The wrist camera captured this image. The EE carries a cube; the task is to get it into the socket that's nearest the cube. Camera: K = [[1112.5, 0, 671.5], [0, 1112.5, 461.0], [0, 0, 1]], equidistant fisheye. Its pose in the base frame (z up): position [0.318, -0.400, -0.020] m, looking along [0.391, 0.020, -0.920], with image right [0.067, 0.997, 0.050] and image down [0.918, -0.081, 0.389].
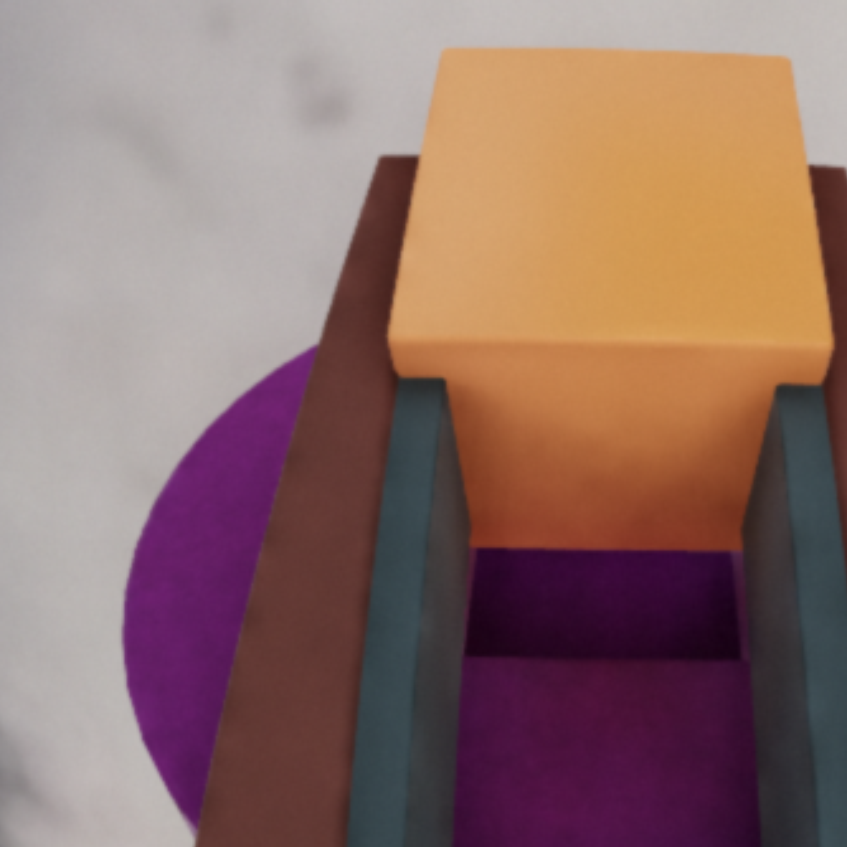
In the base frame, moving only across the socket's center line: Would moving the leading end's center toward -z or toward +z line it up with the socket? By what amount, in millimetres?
0.1 mm +z
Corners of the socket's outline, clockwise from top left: (469, 425), (742, 430), (770, 660), (433, 655)
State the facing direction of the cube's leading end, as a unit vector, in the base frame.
[0.82, -0.09, -0.57]
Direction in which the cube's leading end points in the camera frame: [-0.06, 0.54, 0.84]
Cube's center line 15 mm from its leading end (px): (609, 289)
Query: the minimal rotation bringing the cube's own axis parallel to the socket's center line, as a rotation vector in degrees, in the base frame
[-2, -16, 0]
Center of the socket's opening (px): (603, 531)
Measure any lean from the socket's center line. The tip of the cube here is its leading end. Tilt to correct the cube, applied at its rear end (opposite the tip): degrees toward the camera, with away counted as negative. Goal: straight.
-16°
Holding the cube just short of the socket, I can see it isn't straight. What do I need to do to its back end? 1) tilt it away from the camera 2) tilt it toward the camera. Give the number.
1
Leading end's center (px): (606, 402)
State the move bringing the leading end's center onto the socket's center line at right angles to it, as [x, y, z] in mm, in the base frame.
[0.0, -0.1, 0.1]
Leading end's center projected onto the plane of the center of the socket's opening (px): (604, 530)
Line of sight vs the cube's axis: 35°
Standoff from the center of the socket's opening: 15.9 mm
